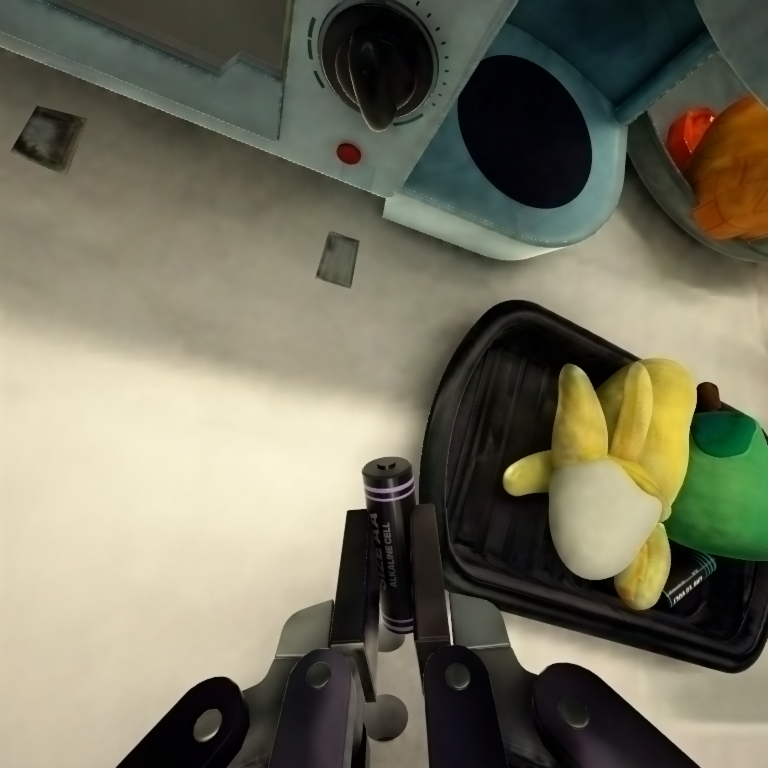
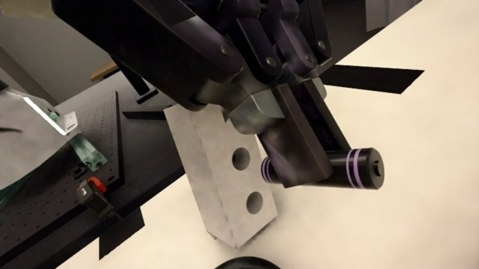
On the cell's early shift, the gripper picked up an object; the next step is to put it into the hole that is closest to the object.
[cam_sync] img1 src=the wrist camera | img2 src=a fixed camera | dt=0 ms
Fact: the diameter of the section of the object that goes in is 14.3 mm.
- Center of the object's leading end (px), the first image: [404, 616]
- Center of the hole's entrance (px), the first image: [384, 716]
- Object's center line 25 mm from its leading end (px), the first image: [395, 543]
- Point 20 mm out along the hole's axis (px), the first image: [379, 659]
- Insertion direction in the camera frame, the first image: [0.06, 0.99, 0.13]
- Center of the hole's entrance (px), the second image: [241, 158]
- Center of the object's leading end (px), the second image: [270, 169]
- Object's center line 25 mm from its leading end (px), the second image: [313, 169]
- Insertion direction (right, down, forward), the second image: [-0.61, 0.04, 0.79]
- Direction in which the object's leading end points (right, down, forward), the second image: [-0.62, 0.13, 0.77]
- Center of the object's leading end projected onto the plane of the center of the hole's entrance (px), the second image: [231, 165]
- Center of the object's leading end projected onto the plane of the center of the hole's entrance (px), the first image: [410, 713]
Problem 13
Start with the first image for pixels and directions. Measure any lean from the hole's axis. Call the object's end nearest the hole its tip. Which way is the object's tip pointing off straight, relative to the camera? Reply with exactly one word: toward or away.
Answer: away
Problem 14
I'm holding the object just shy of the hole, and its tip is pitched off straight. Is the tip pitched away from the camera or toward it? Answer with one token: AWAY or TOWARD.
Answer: AWAY
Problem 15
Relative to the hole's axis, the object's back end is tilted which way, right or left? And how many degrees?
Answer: 3.2 degrees left
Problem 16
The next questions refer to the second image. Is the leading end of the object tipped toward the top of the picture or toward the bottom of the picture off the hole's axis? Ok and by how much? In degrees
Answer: 5.4 degrees down
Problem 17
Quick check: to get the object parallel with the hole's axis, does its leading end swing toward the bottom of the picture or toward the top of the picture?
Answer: Up
